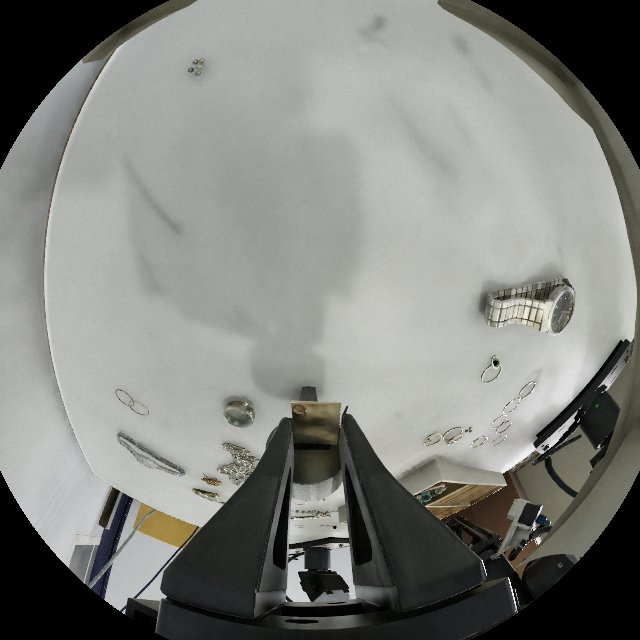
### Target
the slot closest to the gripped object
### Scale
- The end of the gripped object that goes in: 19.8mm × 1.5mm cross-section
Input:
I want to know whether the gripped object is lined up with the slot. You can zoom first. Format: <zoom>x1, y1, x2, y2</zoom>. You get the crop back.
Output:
<zoom>250, 350, 380, 480</zoom>
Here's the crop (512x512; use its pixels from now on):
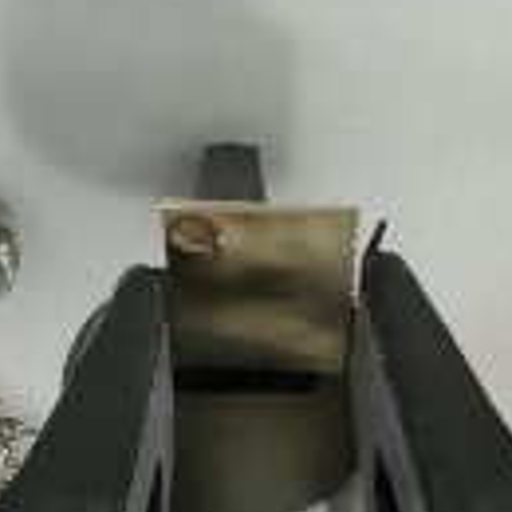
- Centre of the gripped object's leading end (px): x=261, y=366
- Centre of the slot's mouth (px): x=226, y=380
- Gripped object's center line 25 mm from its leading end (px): x=248, y=236
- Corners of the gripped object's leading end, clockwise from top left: x=182, y=357, x=341, y=363, x=341, y=373, x=180, y=367
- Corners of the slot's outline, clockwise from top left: x=134, y=365, x=319, y=367, x=321, y=392, x=131, y=390
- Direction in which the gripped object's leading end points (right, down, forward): [0.04, 0.86, 0.50]
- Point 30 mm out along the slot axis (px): x=219, y=218
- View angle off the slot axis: 31°
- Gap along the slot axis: 1.6 mm
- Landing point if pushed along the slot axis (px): x=261, y=373
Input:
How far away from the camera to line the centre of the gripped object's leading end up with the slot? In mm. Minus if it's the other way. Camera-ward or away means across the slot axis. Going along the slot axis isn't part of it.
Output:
-0.9
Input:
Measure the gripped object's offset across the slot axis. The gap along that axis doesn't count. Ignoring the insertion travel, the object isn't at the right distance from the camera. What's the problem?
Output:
It's too far from the camera.
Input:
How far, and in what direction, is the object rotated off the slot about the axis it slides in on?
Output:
5 degrees clockwise
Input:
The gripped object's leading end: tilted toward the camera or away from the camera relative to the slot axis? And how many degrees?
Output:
Away, 1°
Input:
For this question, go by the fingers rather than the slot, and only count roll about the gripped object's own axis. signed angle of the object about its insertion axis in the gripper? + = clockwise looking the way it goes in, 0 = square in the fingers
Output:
+5°
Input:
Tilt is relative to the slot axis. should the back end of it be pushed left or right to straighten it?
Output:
right
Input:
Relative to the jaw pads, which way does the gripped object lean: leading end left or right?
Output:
Right
